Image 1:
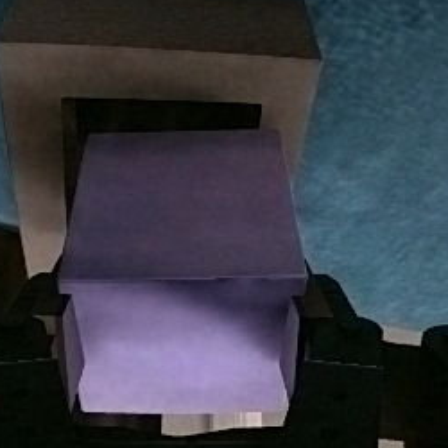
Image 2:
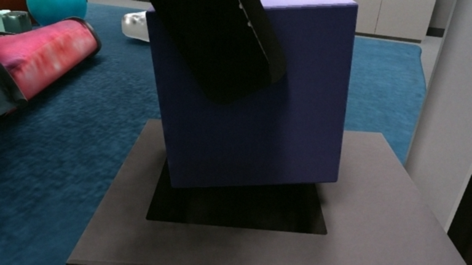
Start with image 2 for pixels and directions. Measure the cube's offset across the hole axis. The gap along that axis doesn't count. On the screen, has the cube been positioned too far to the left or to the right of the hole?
It has been positioned too far to the right.
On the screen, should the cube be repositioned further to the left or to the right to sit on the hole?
It should be repositioned further to the left.
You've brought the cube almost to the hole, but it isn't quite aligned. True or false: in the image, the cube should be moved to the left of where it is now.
True
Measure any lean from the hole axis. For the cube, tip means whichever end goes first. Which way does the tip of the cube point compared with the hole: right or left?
Right
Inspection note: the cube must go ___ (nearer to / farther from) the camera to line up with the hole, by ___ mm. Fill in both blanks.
Nearer to, 8.0 mm
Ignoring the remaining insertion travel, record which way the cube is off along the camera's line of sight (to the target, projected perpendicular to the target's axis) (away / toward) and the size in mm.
Away, 8.0 mm
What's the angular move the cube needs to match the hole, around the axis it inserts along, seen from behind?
4 degrees clockwise
